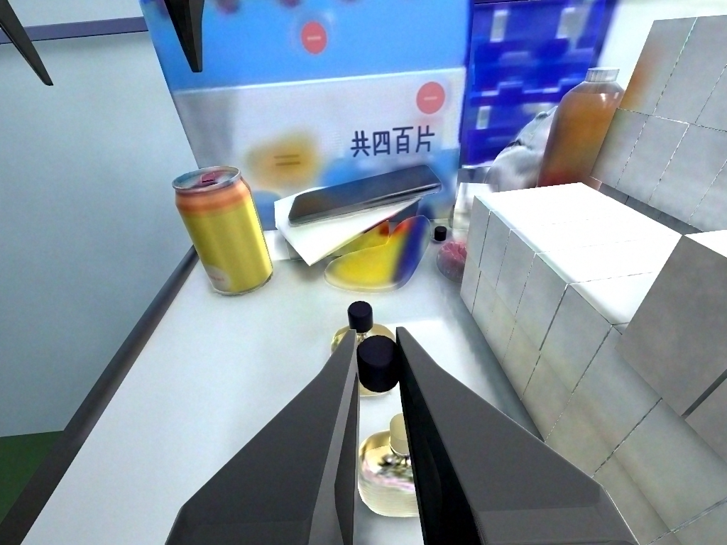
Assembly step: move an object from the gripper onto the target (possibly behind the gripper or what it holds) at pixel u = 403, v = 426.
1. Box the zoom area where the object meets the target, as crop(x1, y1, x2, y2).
crop(320, 320, 460, 460)
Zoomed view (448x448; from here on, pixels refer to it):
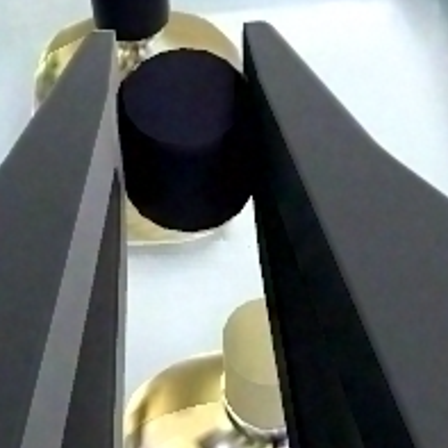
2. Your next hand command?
Shift the object 9 mm right and 2 mm towards the camera. Then push it straight on.
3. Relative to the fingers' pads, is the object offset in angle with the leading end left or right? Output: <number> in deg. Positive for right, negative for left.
0
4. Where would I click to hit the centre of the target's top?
[266, 340]
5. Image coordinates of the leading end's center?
[189, 176]
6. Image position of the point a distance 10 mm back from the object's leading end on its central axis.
[185, 118]
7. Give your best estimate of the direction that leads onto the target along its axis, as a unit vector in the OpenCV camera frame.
[0.07, 0.80, 0.59]
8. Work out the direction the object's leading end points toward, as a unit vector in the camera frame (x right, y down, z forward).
[0.07, 0.81, 0.58]
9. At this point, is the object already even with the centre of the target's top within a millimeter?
no
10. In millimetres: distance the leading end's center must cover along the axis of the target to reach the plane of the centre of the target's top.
32 mm
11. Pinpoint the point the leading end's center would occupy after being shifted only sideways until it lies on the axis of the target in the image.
[267, 193]
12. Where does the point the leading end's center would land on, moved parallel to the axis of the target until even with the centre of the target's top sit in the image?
[199, 322]
